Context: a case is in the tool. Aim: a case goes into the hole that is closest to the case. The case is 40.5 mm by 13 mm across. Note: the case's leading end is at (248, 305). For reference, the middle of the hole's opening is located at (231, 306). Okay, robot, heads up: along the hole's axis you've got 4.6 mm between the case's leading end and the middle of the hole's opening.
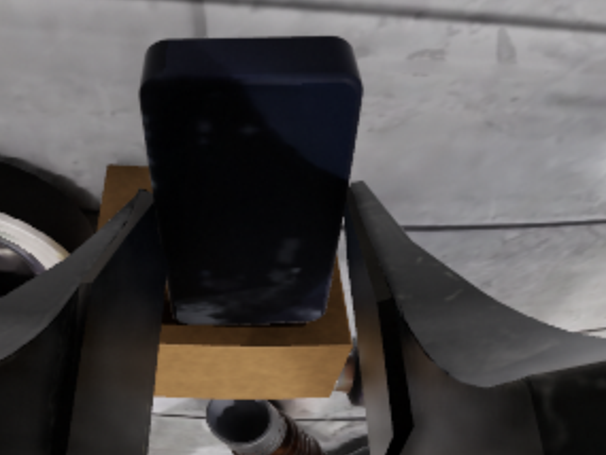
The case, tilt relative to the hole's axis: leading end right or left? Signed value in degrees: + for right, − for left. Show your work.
Leading end at (248, 305)
50 mm back along its center line: (249, 188)
If it were straight, that would be at (271, 180)
The difference has a component of 19.7 px left
At about 4.59 px/mm, that's 19.7 / 4.59 = 4.3 mm
Its tail end leans asin(4.3 / 50) = 5° that way, so its leading end points right
=> 5
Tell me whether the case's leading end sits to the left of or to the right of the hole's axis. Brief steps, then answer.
Leading end at (248, 305), hole at (231, 306)
Gap along the axis ≈ 4.6 mm
Pushed straight in, it lands at (246, 314)
Its miss has a component of 16.3 px right
Scale that way ≈ 3.6 px/mm
Offset = 16.3 / 3.6 = 4.5 mm
=> Right
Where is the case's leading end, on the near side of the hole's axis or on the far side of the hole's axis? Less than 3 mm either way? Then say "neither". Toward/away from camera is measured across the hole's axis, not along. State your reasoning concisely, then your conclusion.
Leading end at (248, 305), hole at (231, 306)
Gap along the axis ≈ 4.6 mm
Pushed straight in, it lands at (246, 314)
Its miss has a component of 5.8 px to the near side
Scale that way ≈ 2.92 px/mm
Offset = 5.8 / 2.92 = 2.0 mm
=> neither
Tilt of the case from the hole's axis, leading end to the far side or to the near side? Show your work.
Leading end at (248, 305)
50 mm back along its center line: (249, 188)
If it were straight, that would be at (271, 180)
The difference has a component of 10.1 px to the near side
At about 3.27 px/mm, that's 10.1 / 3.27 = 3.1 mm
Its tail end leans asin(3.1 / 50) = 4° that way, so its leading end points to the far side
=> Far side
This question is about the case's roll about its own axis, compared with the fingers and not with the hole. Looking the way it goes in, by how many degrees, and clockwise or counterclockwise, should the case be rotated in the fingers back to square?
It should be rotated 2° clockwise back to square.
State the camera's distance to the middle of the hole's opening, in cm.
19.0 cm
